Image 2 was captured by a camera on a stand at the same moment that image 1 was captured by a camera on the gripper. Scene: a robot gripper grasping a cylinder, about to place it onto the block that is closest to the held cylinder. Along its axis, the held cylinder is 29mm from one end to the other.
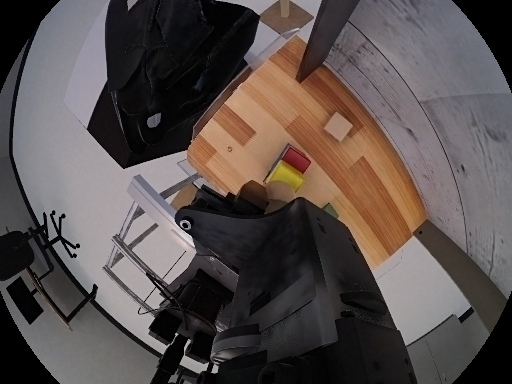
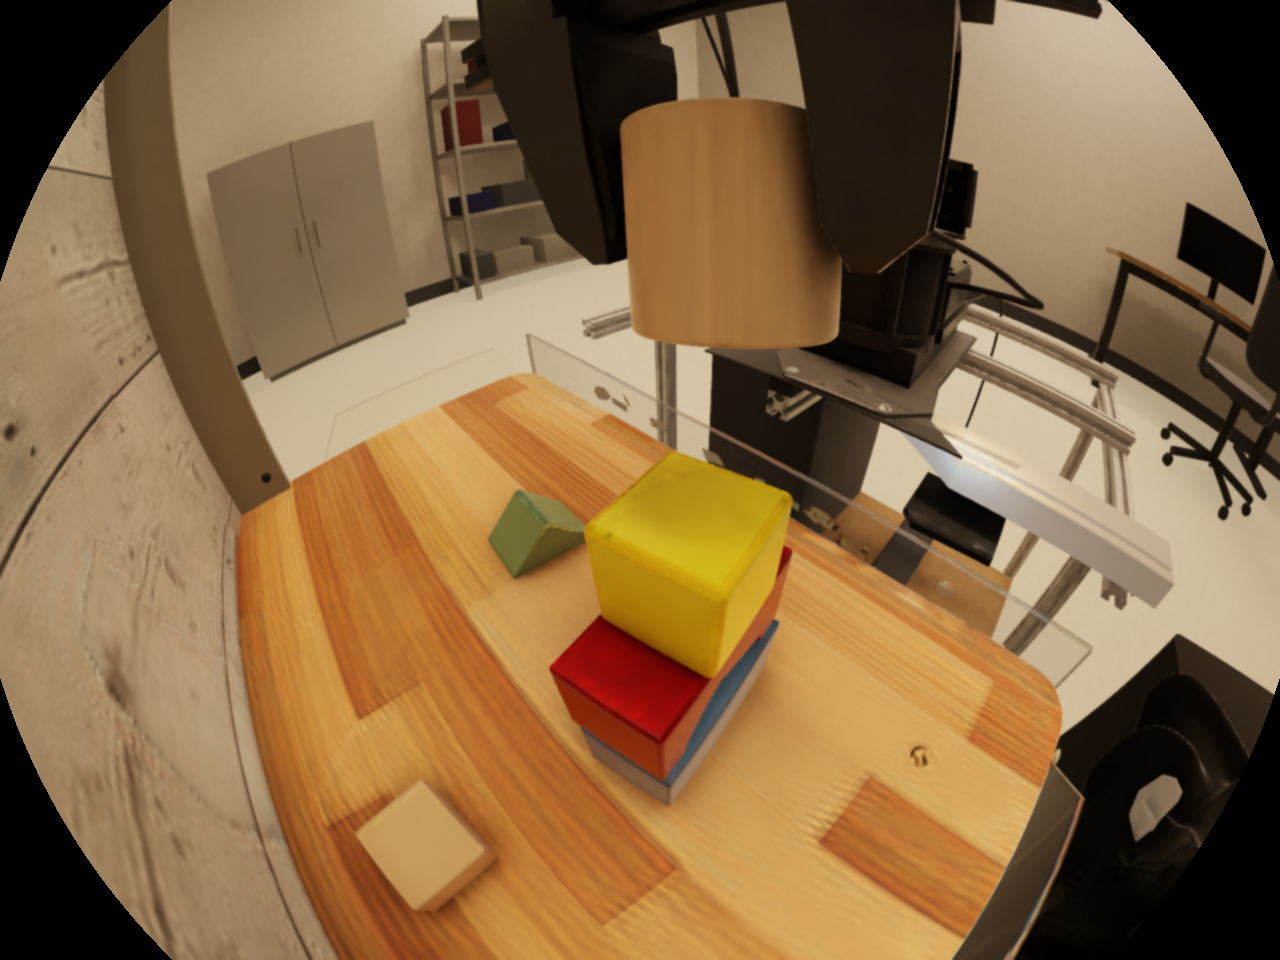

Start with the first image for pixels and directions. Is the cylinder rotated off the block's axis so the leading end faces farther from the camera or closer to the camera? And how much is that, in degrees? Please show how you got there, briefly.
If it were straight, the cylinder would be seen about 20° from end-on
It's seen about 30° from end-on
Its rear end leans 30 - 20 = 10° farther from the camera, so its leading end points closer to the camera
Answer: 10 degrees closer

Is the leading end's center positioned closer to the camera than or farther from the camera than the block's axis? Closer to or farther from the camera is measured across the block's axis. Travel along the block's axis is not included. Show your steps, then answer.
The first image: leading end at (277, 196), block at (284, 184)
The second image: leading end at (734, 327), block at (693, 508)
Let g be the gap along the axis, d the offset away from the first image's camera, and s the offset to the right in the first image
s ≈ -5.1 mm
In the first image it looks 10.0 mm out along the axis: 0.28 g + 0.96 d + 0.05 s = 10.0
In the second image it looks 25.4 mm out along the axis: 0.74 g + 0.67 d + 0.01 s = 25.4
Solving: g = 33.6 mm, d = 0.9 mm
Answer: Farther

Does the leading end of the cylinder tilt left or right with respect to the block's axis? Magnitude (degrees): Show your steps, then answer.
Leading end at (277, 196)
10 mm back along its center line: (276, 202)
If it were straight, that would be at (276, 200)
The difference has a component of 0.4 px right
At about 1.33 px/mm, that's 0.4 / 1.33 = 0.3 mm
Its rear end leans asin(0.3 / 10) = 2° that way, so its leading end points left
Answer: 2 degrees left
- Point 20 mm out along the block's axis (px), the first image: (284, 190)
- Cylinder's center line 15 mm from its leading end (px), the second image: (734, 222)
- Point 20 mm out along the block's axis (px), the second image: (696, 411)
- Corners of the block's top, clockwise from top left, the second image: (580, 525), (670, 445), (795, 491), (725, 597)
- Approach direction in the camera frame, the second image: [0.04, 0.78, 0.62]
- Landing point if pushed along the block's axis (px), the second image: (722, 506)
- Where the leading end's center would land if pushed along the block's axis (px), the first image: (278, 184)

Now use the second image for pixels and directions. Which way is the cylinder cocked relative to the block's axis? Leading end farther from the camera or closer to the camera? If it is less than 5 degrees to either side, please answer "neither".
Closer

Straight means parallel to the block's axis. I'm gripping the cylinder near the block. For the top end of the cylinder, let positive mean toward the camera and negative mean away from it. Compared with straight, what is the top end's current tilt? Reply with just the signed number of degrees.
-9
